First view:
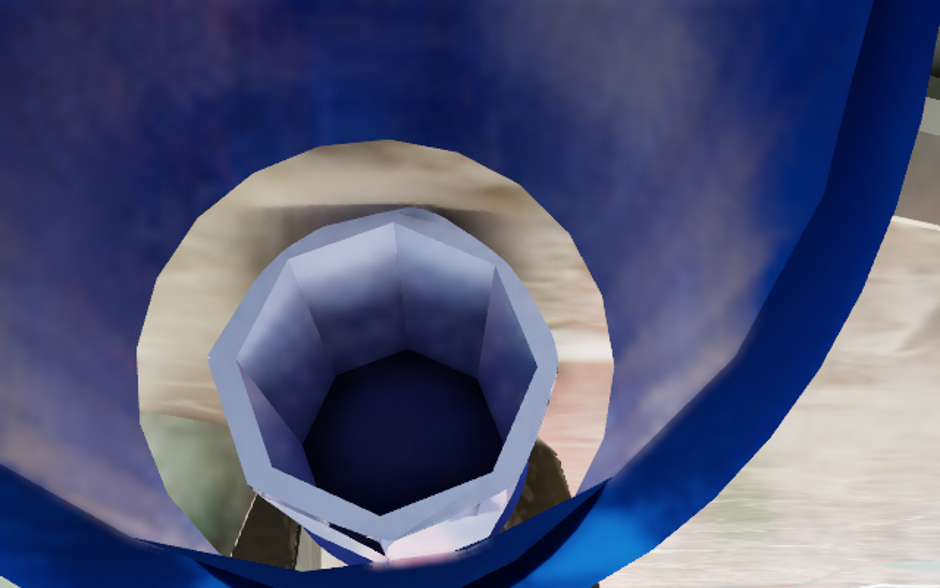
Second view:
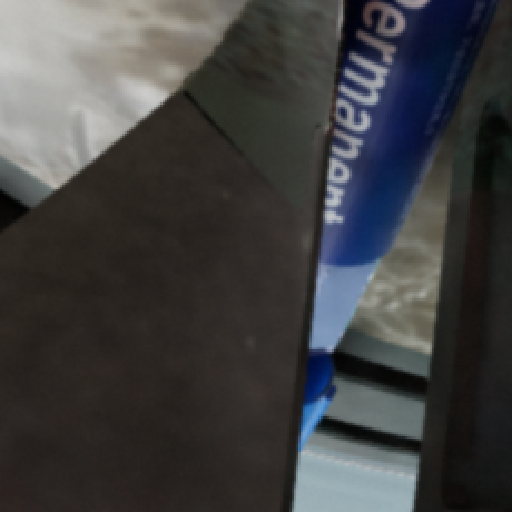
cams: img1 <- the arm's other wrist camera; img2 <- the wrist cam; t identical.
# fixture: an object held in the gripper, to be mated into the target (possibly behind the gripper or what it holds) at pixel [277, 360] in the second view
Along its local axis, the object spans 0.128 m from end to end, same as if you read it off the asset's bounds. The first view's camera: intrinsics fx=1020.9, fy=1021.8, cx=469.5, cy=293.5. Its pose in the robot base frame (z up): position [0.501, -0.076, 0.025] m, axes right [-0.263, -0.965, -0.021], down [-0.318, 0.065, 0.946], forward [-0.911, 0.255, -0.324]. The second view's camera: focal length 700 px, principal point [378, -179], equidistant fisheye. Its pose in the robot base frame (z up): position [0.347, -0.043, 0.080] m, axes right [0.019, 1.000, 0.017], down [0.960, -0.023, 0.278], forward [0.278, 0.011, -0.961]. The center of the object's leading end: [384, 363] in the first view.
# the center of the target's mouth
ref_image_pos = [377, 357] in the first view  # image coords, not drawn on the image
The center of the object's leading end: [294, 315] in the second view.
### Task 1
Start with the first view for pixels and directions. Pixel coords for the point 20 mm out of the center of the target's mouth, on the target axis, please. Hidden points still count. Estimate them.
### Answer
[390, 432]
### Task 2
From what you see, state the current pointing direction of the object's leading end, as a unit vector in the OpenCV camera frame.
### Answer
[0.03, -0.30, -0.95]
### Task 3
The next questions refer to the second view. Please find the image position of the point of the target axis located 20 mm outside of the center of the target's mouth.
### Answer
[303, 301]
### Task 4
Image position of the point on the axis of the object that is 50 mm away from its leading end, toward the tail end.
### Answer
[375, 101]
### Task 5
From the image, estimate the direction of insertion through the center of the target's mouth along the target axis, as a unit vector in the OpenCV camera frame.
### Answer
[-0.29, 0.93, 0.22]
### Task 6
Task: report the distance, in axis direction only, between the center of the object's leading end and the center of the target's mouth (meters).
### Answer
0.012 m
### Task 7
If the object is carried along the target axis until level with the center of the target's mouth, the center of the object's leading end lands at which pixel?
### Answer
[279, 349]
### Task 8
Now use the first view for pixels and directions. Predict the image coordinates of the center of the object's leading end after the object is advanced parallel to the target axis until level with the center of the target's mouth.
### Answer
[376, 299]
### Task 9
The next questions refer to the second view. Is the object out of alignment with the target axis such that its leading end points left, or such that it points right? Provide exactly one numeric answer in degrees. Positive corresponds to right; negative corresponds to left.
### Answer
1.0
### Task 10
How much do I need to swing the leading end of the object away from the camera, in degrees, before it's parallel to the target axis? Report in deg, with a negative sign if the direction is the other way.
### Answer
-1.4
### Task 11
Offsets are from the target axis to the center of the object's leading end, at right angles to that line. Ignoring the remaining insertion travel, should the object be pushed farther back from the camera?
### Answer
No.
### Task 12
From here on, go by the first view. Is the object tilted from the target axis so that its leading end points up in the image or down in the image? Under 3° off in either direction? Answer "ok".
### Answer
ok
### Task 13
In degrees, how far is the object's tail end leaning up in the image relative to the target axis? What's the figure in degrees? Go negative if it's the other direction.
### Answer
-1.1
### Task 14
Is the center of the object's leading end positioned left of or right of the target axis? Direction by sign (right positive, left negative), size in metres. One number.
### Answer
0.000
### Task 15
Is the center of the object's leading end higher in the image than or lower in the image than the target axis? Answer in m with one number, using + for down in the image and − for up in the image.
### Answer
-0.002
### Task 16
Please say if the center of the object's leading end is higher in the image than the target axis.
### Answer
yes
